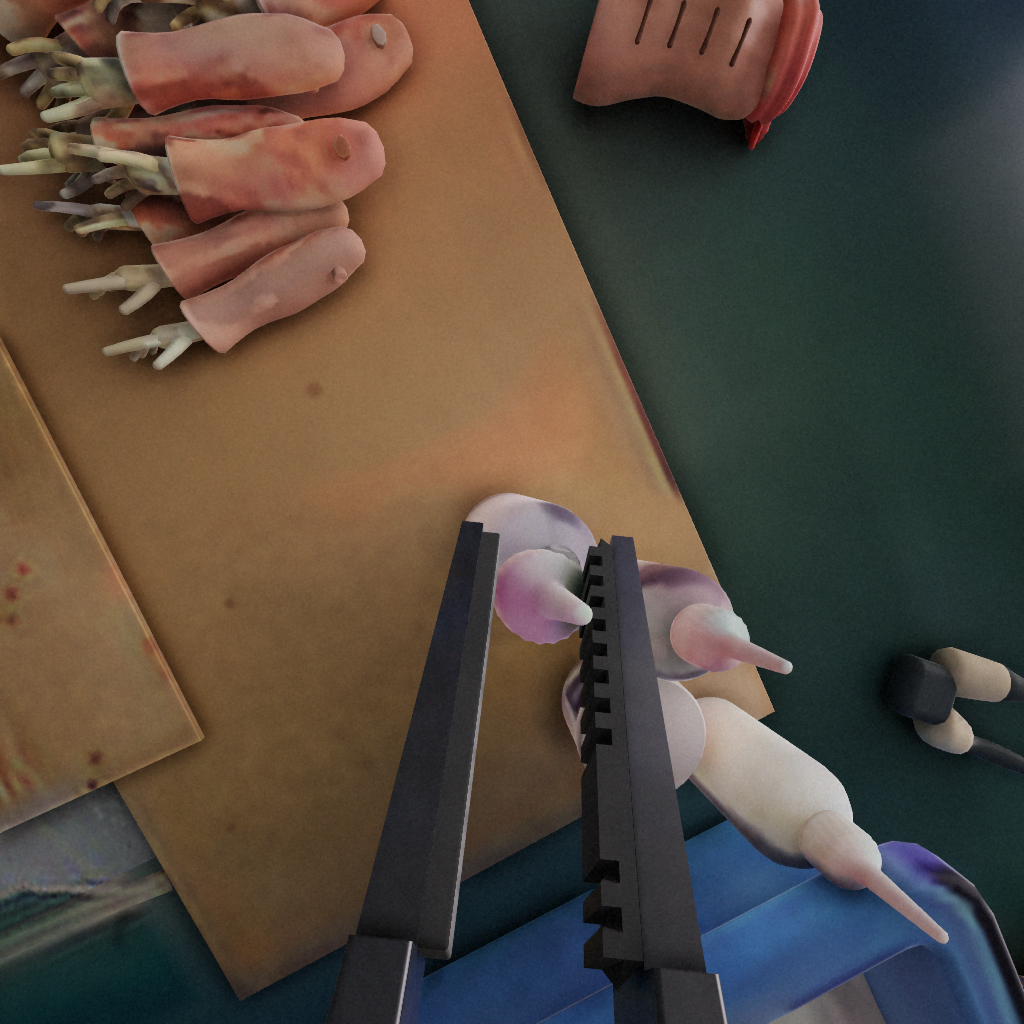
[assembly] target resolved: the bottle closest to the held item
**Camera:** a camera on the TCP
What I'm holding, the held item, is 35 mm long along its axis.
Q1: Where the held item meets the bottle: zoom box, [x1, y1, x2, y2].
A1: [400, 450, 670, 720]
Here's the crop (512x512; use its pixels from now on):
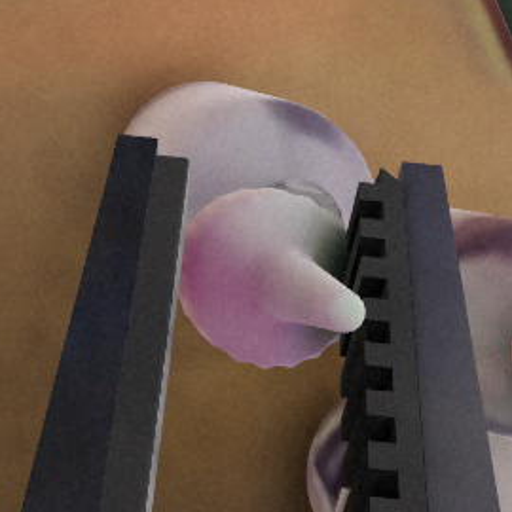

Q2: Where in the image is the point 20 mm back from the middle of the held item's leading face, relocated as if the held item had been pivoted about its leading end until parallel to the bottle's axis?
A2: [288, 321]

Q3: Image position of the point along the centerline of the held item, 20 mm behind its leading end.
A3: [294, 288]

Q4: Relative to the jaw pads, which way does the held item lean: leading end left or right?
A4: left

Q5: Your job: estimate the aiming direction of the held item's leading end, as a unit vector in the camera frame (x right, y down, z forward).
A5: [-0.13, 0.07, 0.99]

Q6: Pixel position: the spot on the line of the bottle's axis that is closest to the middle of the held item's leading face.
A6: [350, 285]

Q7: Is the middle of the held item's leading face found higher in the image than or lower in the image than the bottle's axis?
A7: higher

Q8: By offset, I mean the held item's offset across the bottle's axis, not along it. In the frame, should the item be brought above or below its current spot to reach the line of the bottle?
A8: Below

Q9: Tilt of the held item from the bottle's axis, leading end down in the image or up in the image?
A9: down

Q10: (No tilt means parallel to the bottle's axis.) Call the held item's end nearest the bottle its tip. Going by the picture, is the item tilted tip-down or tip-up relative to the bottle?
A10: tip-down

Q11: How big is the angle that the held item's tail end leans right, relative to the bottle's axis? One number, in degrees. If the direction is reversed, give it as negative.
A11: 1.5

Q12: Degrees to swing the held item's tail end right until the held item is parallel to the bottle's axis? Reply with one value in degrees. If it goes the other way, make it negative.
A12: -1.5

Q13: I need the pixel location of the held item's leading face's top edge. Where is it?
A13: [252, 187]

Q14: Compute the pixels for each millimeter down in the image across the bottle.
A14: 7.6

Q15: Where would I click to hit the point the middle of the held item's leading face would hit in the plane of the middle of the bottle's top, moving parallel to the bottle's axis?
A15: [222, 223]

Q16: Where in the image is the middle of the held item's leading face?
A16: [253, 269]

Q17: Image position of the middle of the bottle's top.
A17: [298, 235]

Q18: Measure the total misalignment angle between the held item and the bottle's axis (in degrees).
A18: 7.7
